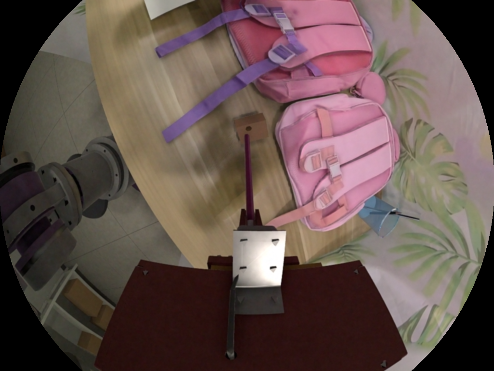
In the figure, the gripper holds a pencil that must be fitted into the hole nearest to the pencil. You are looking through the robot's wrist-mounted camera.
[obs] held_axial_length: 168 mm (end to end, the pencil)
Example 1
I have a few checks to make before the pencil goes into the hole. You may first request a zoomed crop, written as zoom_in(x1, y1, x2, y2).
zoom_in(180, 70, 280, 170)
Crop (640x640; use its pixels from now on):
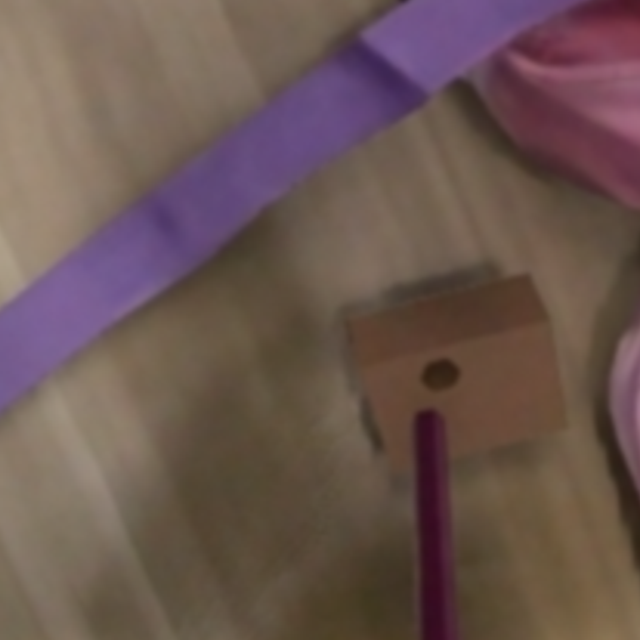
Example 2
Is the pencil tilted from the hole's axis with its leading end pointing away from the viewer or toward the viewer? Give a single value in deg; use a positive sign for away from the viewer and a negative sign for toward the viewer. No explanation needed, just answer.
6
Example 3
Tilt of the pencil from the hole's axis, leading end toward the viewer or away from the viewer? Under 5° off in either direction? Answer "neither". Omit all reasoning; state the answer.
Away
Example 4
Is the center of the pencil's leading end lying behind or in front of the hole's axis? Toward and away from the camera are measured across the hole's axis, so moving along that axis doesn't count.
Behind
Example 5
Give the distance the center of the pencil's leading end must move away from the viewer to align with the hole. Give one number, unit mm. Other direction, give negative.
-4.0
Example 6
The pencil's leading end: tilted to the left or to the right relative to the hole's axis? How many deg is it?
7° right
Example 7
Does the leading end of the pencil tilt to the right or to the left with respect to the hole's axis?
Right
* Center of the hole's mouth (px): (440, 375)
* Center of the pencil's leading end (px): (428, 420)
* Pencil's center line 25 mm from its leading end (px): (430, 481)
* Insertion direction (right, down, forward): [-0.16, -0.81, 0.56]
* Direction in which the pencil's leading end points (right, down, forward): [-0.03, -0.77, 0.63]
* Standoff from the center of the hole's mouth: 11.5 mm
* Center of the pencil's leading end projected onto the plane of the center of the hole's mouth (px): (420, 393)
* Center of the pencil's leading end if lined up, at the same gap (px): (448, 402)
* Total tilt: 9°
